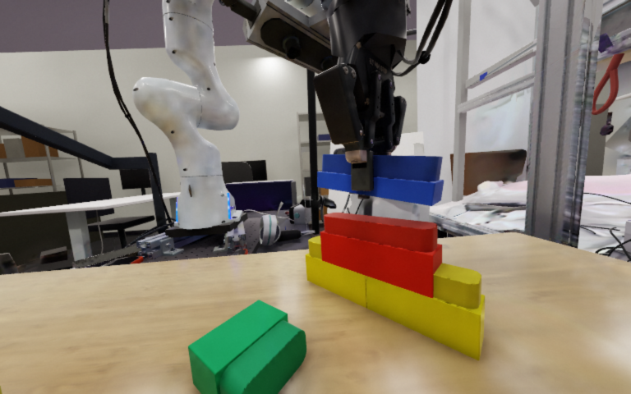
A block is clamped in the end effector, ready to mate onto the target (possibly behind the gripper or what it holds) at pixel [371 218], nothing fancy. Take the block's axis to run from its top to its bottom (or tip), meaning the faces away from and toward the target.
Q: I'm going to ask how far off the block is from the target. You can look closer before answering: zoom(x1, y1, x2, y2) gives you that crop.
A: zoom(280, 110, 490, 320)
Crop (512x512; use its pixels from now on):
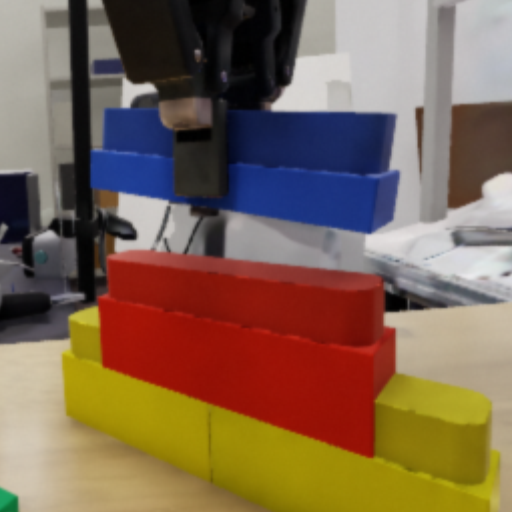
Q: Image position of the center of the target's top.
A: (222,265)
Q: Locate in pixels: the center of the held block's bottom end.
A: (219,201)
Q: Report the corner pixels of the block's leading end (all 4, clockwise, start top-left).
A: (89,187), (128,181), (393,220), (370,234)
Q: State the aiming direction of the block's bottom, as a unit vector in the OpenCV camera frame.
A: [-0.02, 0.98, 0.21]
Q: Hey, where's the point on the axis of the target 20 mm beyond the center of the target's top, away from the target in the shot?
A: (221,220)
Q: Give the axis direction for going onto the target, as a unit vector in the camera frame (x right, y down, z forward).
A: [0.06, 0.99, 0.11]
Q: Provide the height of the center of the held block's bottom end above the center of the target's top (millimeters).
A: 28.5 mm
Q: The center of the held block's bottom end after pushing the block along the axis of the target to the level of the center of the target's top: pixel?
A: (221,265)
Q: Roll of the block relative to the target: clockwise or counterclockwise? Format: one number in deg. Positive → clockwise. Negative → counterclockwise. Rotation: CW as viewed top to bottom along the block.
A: -1
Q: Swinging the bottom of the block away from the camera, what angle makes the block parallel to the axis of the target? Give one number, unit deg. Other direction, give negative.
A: -4
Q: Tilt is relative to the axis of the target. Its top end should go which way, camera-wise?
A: Away from the camera.
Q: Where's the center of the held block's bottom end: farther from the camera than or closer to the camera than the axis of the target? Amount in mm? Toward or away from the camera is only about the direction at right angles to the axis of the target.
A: Hard to tell from this view: somewhere between 2.0 mm closer and 15.0 mm farther. I'd look again from closer, or from another side.
